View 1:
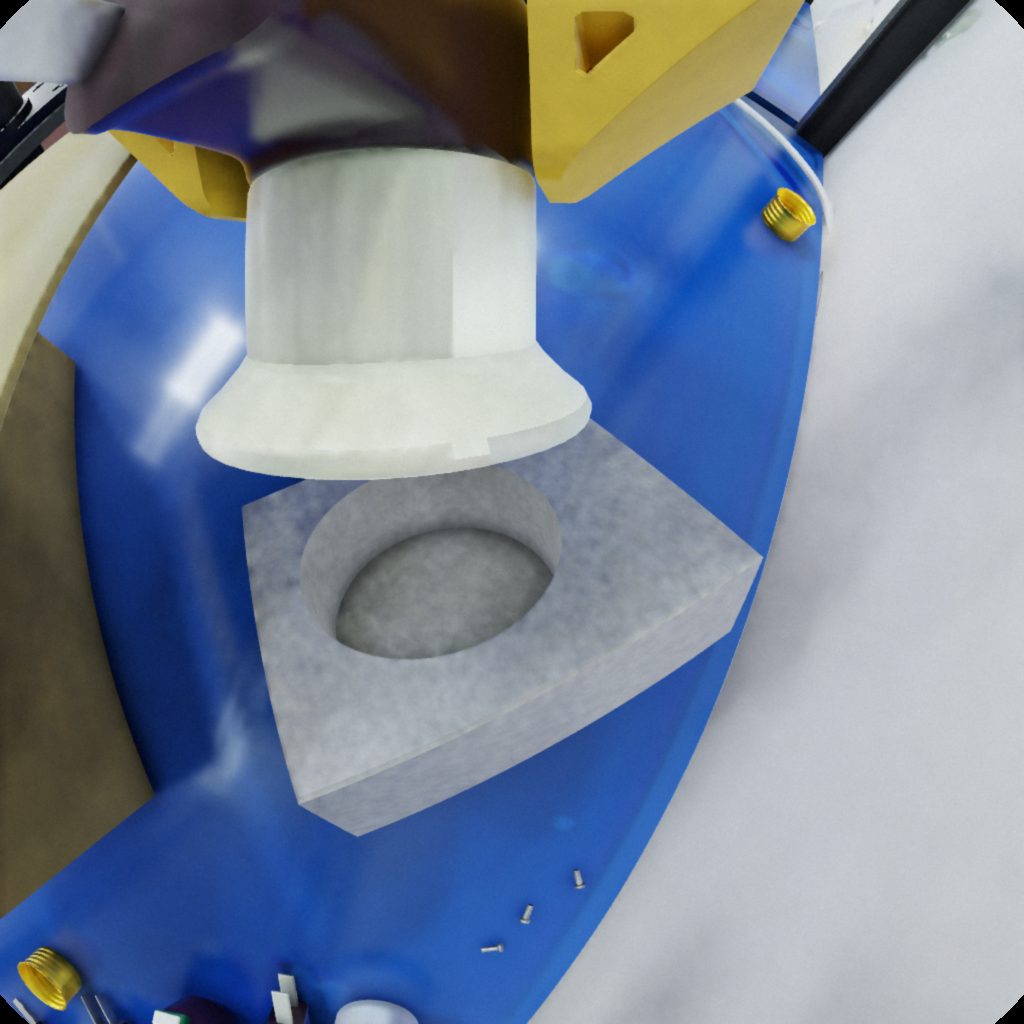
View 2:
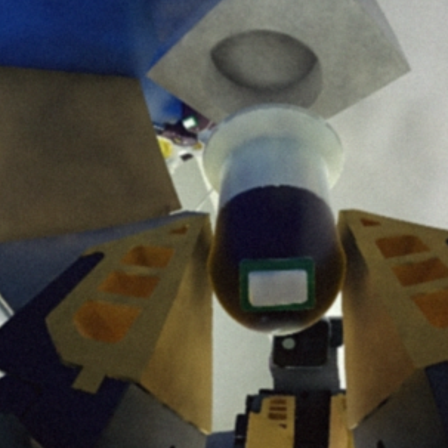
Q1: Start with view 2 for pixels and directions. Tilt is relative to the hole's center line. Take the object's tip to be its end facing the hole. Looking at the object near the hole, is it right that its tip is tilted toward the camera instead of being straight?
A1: No
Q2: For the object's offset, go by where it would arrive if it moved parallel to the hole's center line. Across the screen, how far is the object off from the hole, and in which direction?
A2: 5.9 mm to the right
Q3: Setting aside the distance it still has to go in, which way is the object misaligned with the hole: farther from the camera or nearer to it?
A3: Farther
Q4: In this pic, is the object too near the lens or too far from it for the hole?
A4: Too far
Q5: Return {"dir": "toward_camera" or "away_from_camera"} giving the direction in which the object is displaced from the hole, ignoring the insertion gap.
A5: {"dir": "away_from_camera"}
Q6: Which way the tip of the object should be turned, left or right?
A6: It should be turned to the right.
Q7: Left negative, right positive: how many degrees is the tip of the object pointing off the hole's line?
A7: -2°
